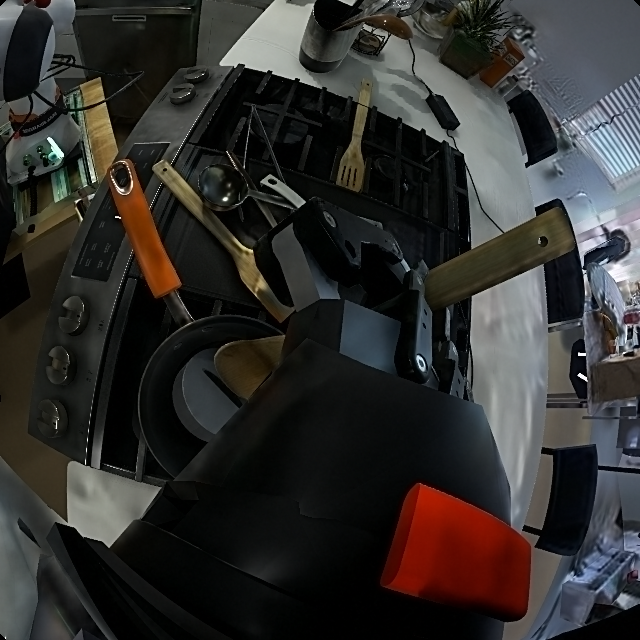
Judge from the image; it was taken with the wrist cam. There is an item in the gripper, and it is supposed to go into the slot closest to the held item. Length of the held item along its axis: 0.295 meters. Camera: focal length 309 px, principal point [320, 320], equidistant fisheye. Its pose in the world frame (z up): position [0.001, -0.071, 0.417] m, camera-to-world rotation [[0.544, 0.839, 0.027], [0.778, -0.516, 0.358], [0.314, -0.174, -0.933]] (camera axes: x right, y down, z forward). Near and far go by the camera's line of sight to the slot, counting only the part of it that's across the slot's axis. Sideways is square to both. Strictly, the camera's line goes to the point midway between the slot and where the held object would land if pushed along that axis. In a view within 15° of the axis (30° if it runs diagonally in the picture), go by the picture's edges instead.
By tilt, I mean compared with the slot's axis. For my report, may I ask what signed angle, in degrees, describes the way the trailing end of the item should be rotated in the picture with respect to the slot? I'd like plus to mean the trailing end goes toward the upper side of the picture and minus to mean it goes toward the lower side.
+8.1°

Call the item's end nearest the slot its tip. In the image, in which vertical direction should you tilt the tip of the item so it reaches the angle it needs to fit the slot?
Down

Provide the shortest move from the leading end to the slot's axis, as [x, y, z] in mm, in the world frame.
[8.0, -0.6, 0.9]

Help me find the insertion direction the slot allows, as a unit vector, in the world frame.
[0.05, -0.58, -0.81]

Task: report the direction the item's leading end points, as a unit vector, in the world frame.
[-0.09, -0.57, -0.82]

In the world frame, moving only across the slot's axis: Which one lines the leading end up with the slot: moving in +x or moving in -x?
+x
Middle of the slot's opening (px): [227, 391]
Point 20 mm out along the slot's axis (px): [237, 384]
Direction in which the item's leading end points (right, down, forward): [-0.75, 0.36, 0.55]
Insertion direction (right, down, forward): [-0.68, 0.48, 0.55]
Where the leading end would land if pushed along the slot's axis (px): [223, 383]
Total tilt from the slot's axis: 8.1°
